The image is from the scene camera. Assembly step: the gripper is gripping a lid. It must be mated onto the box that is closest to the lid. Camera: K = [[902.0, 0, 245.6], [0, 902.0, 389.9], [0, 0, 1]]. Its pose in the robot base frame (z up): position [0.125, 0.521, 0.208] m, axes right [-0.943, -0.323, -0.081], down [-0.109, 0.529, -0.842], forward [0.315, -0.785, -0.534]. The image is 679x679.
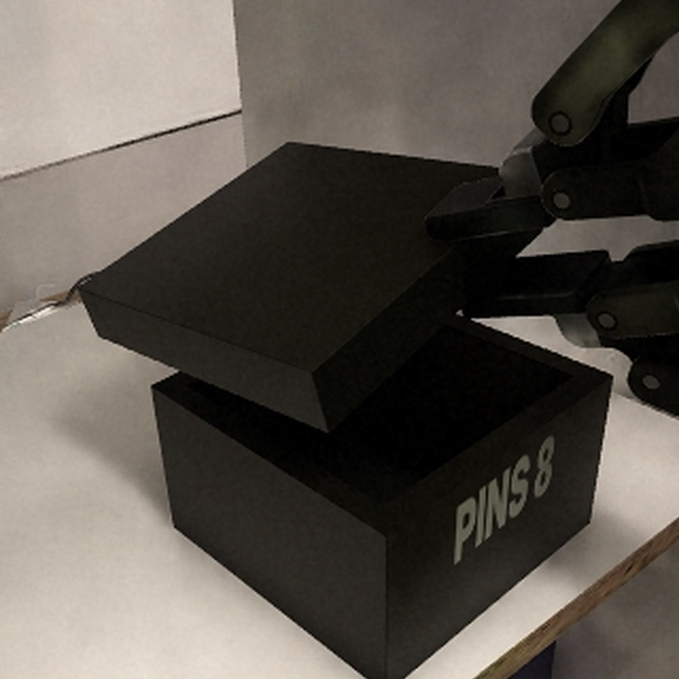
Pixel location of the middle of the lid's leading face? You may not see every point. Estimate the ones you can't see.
(311, 285)

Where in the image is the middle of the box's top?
(375, 380)

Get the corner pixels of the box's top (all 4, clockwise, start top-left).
(147, 386), (368, 279), (616, 374), (386, 537)

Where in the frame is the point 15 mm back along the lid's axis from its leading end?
(300, 243)

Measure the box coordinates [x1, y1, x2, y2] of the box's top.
[147, 279, 616, 537]

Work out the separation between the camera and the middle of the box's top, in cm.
27.8 cm

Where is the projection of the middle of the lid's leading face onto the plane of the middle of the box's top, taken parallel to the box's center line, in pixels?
(315, 355)

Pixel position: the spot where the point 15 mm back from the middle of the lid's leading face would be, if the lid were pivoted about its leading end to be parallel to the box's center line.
(309, 240)

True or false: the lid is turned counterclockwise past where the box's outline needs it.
True

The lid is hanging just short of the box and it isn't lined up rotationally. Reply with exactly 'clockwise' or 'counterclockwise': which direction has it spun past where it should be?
counterclockwise

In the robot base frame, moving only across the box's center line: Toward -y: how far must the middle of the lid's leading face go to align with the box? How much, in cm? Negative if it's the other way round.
-1.08

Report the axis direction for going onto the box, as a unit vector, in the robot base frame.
[0.00, 0.00, -1.00]

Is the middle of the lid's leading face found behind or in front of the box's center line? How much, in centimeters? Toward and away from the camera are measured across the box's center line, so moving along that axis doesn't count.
behind, 1.60 cm

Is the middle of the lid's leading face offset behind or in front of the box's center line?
behind

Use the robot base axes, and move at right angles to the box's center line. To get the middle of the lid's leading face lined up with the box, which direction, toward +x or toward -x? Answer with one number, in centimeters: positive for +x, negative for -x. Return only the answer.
-2.20

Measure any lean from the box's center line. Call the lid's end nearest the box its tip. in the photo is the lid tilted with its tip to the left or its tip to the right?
right

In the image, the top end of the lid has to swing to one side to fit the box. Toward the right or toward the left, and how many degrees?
Toward the right, 10°

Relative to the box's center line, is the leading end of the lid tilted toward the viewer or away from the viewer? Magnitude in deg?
away, 6°

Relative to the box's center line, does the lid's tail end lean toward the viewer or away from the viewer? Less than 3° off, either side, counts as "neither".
toward

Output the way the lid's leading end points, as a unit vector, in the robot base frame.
[-0.15, -0.14, -0.98]
